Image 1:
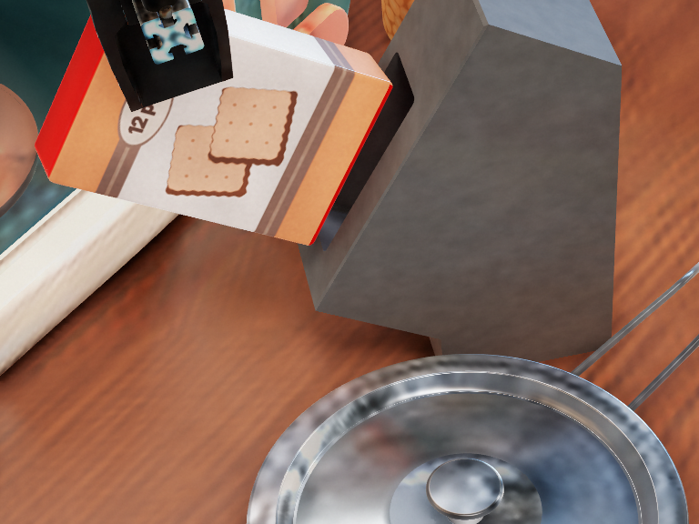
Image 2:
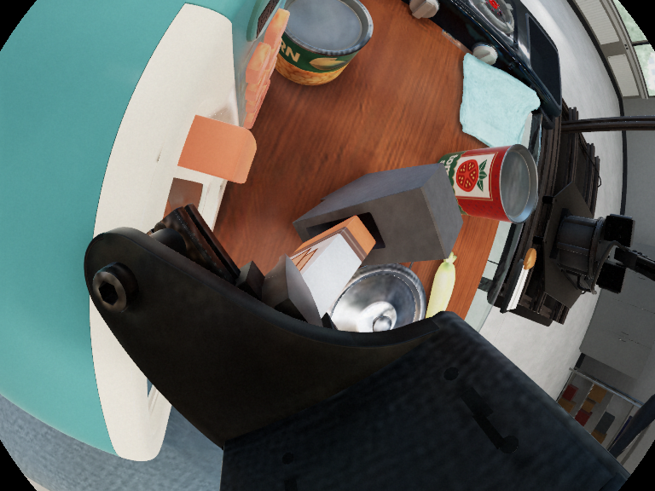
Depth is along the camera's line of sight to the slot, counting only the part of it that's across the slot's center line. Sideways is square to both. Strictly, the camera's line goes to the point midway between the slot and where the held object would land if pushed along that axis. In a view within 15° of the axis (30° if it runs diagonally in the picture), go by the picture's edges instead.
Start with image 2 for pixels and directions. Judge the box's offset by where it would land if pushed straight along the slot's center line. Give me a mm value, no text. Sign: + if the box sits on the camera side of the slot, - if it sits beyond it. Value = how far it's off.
-1

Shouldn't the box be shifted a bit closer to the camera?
Yes

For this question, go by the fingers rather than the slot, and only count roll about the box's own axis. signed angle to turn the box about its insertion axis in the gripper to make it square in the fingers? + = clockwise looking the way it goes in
+9°

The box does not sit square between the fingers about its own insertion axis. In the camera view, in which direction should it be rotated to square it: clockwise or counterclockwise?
Clockwise

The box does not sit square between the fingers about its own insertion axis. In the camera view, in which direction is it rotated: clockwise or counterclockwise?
Counterclockwise

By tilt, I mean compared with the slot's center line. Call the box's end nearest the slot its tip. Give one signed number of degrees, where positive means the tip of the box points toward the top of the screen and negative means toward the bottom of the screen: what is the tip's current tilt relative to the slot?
5

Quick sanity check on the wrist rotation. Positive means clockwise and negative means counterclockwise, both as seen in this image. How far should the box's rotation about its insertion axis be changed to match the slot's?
11°
